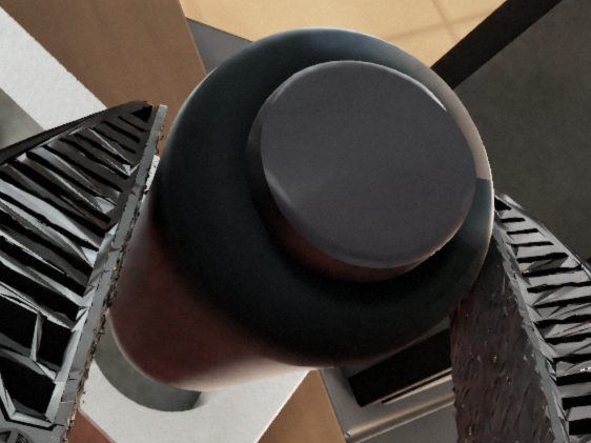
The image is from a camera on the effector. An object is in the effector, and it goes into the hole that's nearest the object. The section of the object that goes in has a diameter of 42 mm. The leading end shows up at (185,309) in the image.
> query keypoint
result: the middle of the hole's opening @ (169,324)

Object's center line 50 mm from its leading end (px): (231,271)
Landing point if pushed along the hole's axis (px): (168,323)
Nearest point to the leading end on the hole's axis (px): (186,309)
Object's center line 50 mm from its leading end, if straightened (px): (269,240)

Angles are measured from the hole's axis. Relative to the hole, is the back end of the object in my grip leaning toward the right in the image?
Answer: No

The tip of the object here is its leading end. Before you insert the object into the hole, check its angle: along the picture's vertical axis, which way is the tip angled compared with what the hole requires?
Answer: Up

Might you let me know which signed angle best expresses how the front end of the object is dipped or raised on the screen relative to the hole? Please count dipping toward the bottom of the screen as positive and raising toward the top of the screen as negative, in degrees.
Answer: -8°
